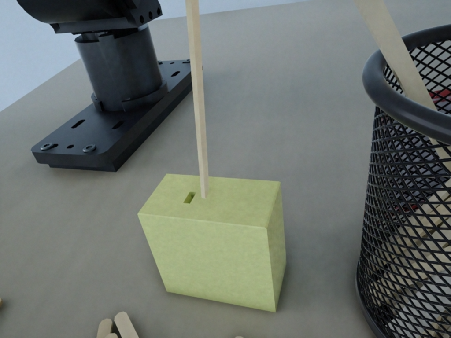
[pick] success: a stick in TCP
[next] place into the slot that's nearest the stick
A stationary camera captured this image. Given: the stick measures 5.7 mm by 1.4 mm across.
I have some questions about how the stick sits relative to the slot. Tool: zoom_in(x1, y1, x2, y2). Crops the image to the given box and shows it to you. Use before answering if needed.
zoom_in(150, 120, 290, 260)
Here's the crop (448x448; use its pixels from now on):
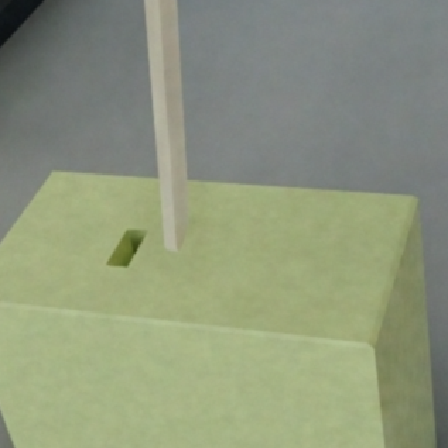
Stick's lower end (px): (177, 241)
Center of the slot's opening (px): (127, 247)
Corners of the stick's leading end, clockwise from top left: (177, 225), (188, 227), (178, 258), (166, 256)
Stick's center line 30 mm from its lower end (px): (164, 47)
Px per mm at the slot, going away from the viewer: 4.8
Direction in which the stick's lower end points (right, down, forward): [0.00, 0.70, 0.72]
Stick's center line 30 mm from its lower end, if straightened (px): (126, 17)
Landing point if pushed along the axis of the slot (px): (185, 275)
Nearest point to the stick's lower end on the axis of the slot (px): (119, 215)

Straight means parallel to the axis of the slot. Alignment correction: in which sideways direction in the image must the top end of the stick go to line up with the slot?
Left

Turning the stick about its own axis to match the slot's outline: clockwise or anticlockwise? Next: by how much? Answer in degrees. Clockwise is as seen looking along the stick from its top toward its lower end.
Clockwise, 4.1°

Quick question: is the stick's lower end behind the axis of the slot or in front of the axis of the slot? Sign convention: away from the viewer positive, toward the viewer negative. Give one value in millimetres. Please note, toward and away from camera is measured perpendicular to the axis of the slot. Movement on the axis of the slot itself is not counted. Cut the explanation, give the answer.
-8

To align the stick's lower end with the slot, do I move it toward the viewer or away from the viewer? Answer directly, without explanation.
Away

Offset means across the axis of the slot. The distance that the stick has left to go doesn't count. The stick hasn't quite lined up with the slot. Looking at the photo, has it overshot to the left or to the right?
It has overshot to the right.

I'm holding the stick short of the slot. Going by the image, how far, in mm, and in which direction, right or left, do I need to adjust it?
6 mm, left

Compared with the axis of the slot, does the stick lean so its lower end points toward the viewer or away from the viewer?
Away

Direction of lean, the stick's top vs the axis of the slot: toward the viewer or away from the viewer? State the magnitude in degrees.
Toward, 12.9°
